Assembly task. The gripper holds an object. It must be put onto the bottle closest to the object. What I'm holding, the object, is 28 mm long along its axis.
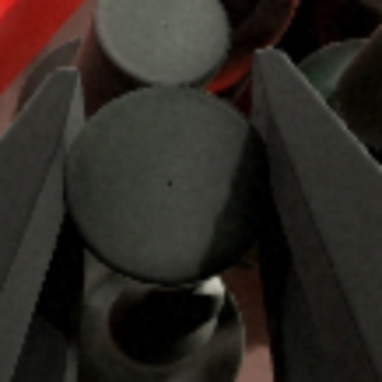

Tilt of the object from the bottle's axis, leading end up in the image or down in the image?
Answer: up
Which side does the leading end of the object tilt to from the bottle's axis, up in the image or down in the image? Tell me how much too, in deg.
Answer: 13° up
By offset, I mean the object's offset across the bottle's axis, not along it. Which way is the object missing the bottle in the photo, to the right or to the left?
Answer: It's missing it to the left.
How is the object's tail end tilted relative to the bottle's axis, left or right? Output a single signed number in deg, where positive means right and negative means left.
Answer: -14
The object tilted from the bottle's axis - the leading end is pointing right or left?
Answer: right
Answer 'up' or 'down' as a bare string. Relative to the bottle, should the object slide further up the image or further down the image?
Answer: down
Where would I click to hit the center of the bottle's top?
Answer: [190, 294]
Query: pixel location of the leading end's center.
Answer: [169, 210]
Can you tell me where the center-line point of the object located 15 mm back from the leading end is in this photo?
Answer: [169, 197]
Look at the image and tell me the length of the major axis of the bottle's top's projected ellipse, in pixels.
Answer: 69
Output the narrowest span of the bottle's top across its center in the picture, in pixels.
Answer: 62
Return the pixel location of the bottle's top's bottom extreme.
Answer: [190, 326]
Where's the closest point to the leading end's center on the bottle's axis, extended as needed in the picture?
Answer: [211, 277]
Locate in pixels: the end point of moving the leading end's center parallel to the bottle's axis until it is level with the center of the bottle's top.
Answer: [152, 231]
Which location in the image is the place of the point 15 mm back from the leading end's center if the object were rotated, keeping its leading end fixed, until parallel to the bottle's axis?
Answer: [202, 170]
